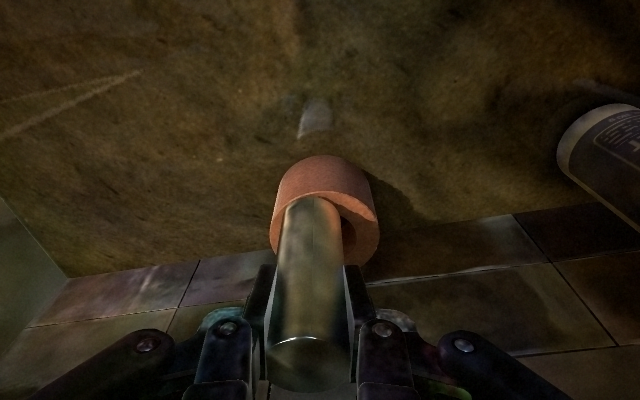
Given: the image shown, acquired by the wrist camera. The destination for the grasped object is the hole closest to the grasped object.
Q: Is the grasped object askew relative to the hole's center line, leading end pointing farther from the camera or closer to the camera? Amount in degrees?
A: 0.5° farther

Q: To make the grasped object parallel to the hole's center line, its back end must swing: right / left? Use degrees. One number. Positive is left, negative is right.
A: 0.4

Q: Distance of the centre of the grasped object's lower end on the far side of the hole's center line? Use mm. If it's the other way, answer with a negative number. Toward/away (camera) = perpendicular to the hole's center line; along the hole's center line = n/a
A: -13.1

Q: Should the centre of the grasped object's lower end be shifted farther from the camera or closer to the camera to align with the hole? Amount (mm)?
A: 13.1 mm farther

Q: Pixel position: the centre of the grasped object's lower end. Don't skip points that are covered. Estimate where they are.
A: [311, 220]

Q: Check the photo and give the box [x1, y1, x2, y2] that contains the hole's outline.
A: [292, 212, 356, 262]

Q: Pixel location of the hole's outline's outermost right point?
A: [356, 239]

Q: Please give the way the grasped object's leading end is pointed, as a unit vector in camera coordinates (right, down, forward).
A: [0.00, -0.53, 0.85]

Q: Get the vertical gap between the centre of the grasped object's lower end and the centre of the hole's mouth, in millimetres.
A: 2.0

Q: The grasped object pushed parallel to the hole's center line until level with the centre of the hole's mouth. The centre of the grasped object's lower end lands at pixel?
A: [311, 218]

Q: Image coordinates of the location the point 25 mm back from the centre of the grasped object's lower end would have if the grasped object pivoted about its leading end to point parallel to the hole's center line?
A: [309, 254]

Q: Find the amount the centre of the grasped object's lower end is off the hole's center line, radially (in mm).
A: 14.8
